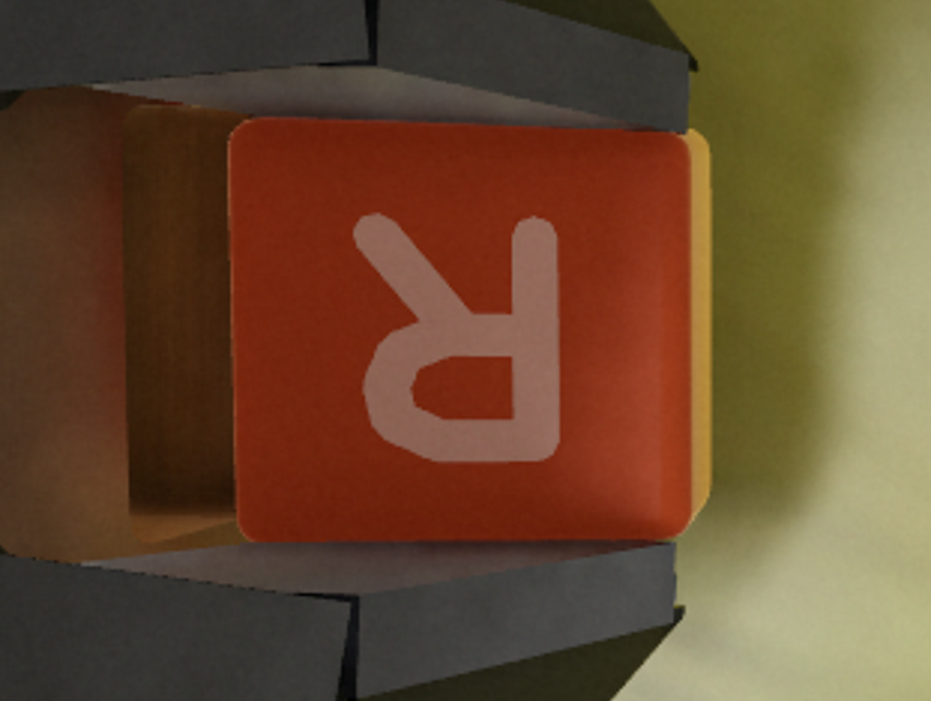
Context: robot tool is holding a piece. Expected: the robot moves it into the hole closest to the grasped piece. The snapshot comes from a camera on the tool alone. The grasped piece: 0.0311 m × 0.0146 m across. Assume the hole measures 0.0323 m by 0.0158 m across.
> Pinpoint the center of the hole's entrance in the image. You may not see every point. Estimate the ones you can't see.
[194, 319]

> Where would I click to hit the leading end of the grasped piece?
[256, 325]

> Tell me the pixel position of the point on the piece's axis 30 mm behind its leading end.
[686, 329]

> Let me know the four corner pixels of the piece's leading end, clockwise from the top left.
[217, 119], [283, 115], [291, 510], [228, 549]

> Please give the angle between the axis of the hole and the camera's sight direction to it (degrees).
57°

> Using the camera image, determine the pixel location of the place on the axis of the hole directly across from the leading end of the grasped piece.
[283, 322]

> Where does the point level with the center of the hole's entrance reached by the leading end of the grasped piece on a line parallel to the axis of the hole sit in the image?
[166, 322]

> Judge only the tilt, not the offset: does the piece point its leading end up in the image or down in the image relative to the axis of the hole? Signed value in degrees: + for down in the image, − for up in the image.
1

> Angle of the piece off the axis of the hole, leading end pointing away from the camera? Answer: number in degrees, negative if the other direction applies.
-15

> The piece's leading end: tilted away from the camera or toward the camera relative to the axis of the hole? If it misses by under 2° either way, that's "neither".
toward

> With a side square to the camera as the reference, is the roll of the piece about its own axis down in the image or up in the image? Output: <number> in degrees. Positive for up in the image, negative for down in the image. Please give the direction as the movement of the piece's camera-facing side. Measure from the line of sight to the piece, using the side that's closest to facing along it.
-7

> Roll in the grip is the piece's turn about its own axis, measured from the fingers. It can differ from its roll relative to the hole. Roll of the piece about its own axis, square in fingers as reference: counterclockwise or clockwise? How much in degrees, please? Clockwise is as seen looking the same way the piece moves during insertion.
counterclockwise, 7°

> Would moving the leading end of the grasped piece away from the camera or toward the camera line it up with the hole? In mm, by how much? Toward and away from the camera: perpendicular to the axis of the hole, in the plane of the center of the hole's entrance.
away, 3 mm

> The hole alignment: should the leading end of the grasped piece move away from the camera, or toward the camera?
away
